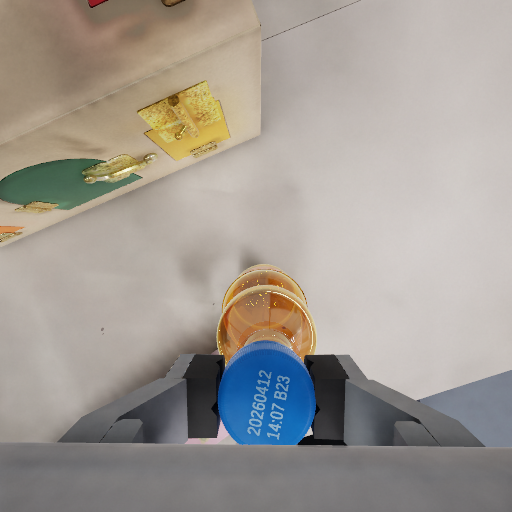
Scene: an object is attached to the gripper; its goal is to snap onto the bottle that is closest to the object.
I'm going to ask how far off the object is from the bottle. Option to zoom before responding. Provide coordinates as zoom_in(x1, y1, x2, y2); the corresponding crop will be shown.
zoom_in(130, 210, 370, 450)
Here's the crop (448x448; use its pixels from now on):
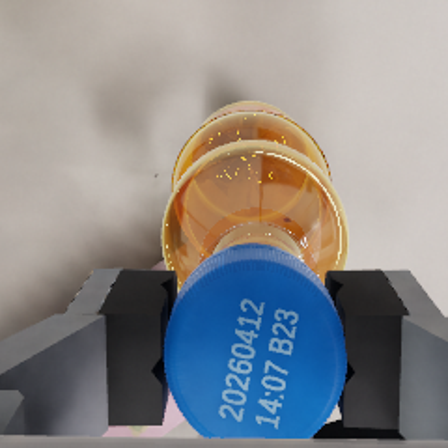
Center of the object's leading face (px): (253, 324)
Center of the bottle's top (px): (258, 290)
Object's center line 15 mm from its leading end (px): (254, 362)
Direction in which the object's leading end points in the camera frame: [0.03, 0.13, 0.99]
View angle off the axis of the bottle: 29°
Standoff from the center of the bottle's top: 32.0 mm
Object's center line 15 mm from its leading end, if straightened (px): (256, 386)
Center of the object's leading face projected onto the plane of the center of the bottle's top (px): (250, 245)
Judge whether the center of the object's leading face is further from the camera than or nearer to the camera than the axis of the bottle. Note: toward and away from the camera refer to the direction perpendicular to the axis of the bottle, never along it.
Nearer
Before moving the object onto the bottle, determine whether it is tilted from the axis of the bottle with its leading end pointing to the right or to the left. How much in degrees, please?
0°
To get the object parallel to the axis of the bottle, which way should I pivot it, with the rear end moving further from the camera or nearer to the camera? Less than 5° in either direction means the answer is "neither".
Further
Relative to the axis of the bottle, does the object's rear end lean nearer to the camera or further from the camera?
Nearer
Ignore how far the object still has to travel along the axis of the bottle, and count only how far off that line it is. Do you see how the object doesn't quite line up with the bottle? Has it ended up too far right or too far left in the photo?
It's ended up too far left.
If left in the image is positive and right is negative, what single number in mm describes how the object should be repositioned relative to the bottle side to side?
-1.4 mm
